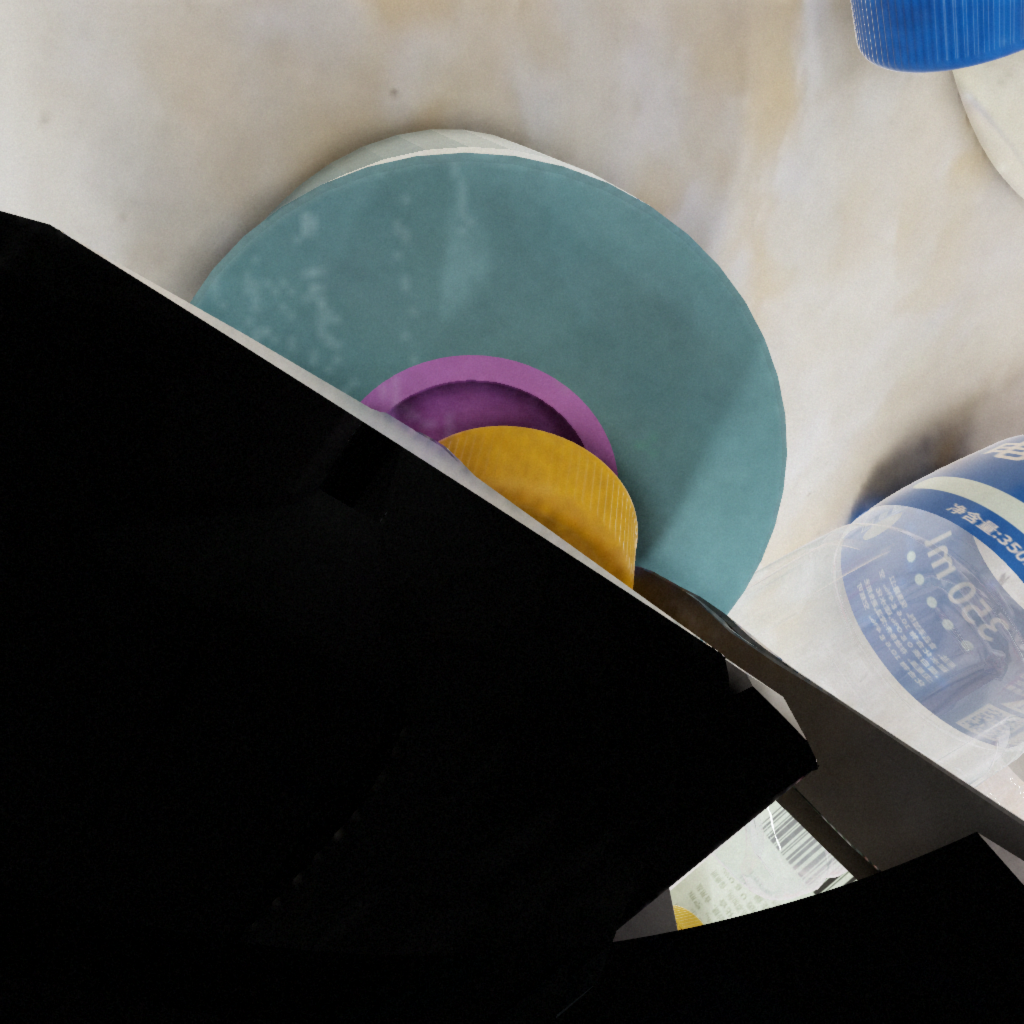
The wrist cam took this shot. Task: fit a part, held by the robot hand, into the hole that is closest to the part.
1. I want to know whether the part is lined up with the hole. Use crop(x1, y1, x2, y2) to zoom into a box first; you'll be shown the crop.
crop(240, 190, 760, 710)
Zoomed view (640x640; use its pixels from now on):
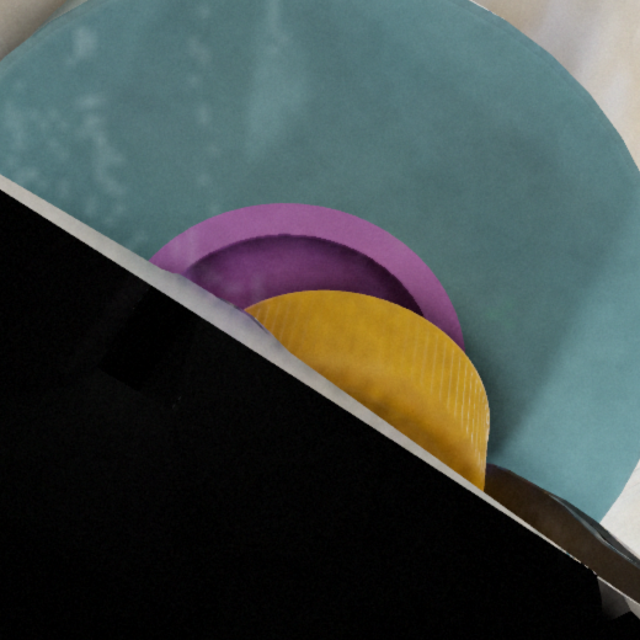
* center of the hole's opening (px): [287, 378]
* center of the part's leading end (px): [338, 414]
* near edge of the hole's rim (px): [283, 234]
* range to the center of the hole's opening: 10.1 cm
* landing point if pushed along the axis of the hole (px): [336, 391]
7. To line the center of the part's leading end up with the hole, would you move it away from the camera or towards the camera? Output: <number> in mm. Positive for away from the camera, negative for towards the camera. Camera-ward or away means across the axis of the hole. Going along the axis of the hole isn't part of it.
-2
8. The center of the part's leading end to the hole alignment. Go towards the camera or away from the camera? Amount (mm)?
towards, 2 mm
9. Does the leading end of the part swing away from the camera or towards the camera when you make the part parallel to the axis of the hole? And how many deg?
away, 13°
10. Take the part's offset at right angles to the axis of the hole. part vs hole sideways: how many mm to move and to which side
5 mm, left
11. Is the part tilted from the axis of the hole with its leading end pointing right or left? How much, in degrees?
right, 10°
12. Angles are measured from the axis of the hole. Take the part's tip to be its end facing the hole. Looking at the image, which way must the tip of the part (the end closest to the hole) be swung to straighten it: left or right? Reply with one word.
left
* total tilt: 16°
